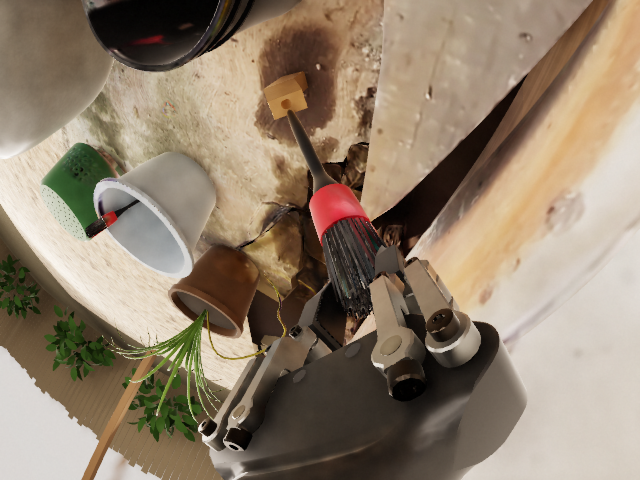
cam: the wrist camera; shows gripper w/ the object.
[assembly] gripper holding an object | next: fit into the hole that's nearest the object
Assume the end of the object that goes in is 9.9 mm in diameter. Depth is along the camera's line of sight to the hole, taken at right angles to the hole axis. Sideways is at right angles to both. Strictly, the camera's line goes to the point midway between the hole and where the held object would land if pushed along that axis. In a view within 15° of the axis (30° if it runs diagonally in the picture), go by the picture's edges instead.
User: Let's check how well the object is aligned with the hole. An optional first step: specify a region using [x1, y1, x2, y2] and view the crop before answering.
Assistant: [230, 50, 330, 150]
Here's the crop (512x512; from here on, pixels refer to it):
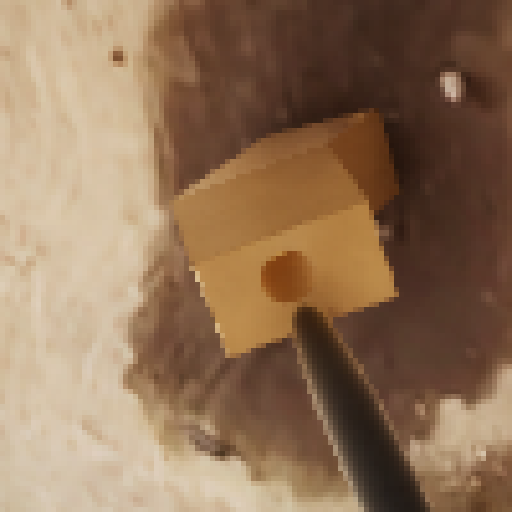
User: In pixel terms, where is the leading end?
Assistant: (303,313)
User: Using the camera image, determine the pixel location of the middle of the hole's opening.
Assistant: (288,276)
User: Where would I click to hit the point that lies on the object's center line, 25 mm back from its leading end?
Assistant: (329,366)
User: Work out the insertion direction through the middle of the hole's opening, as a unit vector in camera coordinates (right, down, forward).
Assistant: [-0.25, -0.70, 0.67]
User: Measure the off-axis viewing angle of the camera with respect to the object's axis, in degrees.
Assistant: 27
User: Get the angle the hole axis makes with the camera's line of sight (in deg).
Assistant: 22
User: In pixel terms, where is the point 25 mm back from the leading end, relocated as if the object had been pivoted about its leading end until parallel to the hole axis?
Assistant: (326,359)
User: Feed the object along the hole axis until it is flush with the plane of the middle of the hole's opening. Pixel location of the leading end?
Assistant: (301,307)
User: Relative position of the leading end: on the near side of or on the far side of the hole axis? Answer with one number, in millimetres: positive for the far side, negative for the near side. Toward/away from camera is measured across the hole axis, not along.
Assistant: 7.2
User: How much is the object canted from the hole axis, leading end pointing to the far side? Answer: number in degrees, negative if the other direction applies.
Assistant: -4
